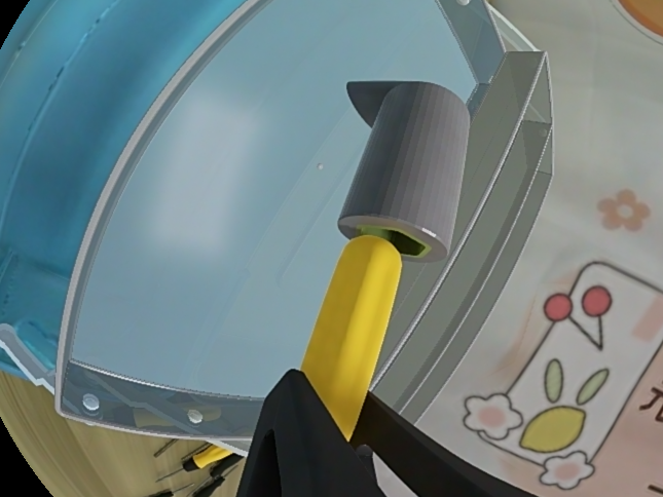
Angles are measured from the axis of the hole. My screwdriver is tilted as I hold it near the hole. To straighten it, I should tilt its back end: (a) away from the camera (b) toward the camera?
a
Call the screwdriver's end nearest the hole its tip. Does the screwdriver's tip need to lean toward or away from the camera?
It needs to lean toward the camera.
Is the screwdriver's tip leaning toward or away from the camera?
It's leaning away from the camera.
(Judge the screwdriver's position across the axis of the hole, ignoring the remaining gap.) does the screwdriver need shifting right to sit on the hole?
yes
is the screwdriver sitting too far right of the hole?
no
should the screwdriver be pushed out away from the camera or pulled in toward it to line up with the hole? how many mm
pulled in toward the camera, 2 mm
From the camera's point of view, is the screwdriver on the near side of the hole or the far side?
The far side.
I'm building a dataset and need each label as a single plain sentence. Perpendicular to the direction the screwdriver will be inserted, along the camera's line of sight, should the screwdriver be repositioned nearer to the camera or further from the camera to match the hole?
It should be repositioned nearer to the camera.
